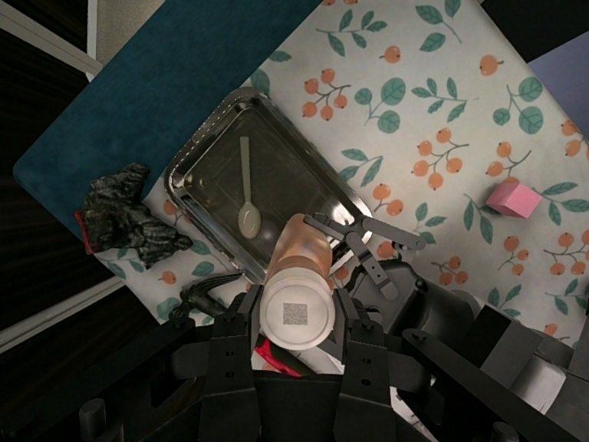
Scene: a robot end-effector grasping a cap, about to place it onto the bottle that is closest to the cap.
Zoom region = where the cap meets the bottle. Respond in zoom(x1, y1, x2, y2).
zoom(230, 270, 360, 400)
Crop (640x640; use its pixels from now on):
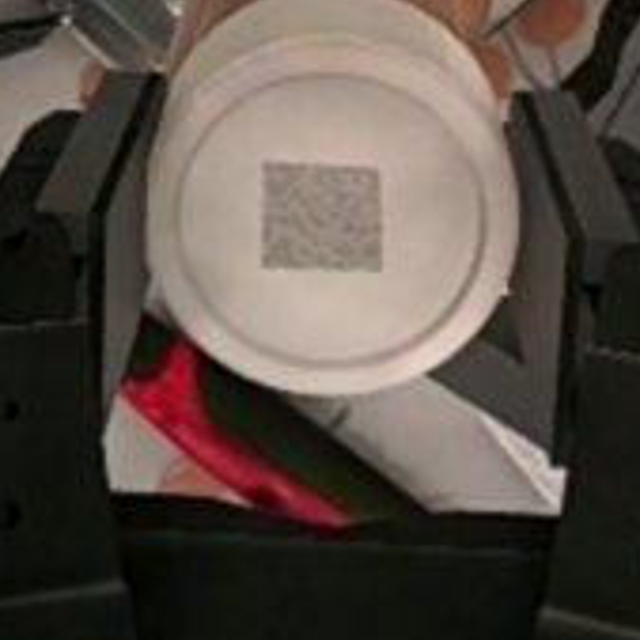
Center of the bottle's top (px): (330, 111)
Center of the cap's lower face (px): (330, 152)
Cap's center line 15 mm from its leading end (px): (329, 211)
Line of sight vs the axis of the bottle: 22 deg
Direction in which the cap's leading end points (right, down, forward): [0.02, -0.13, 0.99]
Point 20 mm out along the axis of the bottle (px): (331, 184)
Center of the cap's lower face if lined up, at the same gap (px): (330, 126)
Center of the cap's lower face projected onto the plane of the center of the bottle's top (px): (330, 136)
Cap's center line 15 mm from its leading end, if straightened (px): (331, 210)

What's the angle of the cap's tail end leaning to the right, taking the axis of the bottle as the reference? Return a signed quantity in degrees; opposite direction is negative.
-1

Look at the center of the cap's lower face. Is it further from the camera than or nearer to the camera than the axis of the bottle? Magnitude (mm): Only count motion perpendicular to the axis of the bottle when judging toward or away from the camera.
Further, 3.2 mm

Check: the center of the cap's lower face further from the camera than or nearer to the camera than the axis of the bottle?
Further
